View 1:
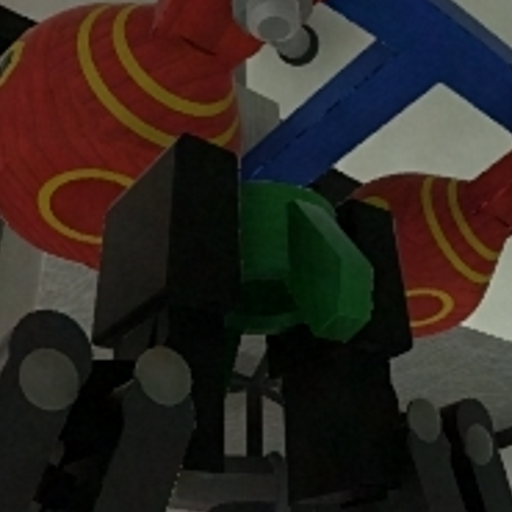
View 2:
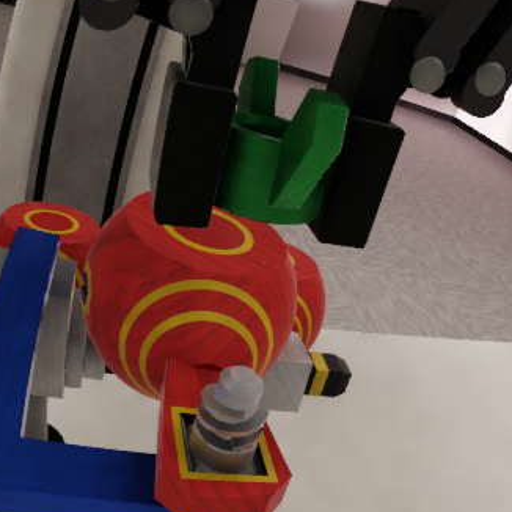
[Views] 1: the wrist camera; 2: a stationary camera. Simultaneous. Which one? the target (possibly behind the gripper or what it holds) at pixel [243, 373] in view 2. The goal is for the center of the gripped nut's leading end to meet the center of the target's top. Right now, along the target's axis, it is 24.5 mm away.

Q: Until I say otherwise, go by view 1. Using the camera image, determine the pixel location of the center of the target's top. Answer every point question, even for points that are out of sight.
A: [273, 29]

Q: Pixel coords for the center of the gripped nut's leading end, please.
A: [258, 219]

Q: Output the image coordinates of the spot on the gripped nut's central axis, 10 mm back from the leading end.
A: [261, 298]

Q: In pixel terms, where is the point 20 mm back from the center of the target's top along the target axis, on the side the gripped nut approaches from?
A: [279, 148]

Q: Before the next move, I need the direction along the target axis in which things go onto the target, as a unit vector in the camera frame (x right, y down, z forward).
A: [0.00, -0.83, 0.56]

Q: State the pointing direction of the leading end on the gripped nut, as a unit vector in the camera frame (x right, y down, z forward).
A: [-0.01, -0.87, 0.50]

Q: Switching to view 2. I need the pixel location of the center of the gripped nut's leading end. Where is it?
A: [258, 201]

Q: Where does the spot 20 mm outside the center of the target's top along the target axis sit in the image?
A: [277, 257]

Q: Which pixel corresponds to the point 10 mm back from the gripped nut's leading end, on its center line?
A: [275, 134]

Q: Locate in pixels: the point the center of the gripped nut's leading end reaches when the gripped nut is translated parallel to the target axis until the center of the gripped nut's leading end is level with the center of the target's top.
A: [219, 342]

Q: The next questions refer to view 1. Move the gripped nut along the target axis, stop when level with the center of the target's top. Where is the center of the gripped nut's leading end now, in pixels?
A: [255, 71]

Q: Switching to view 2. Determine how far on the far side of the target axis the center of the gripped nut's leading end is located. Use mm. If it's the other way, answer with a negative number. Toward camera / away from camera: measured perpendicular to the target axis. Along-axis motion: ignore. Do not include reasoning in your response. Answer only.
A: 6

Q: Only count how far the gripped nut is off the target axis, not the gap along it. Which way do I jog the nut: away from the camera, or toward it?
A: toward

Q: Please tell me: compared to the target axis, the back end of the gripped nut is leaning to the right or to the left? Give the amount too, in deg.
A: left, 4°

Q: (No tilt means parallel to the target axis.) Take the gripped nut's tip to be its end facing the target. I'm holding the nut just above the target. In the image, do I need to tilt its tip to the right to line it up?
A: No

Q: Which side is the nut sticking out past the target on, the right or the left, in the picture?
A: left

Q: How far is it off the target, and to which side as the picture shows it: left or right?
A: 5 mm to the left

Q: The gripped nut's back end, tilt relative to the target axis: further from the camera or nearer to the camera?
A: further
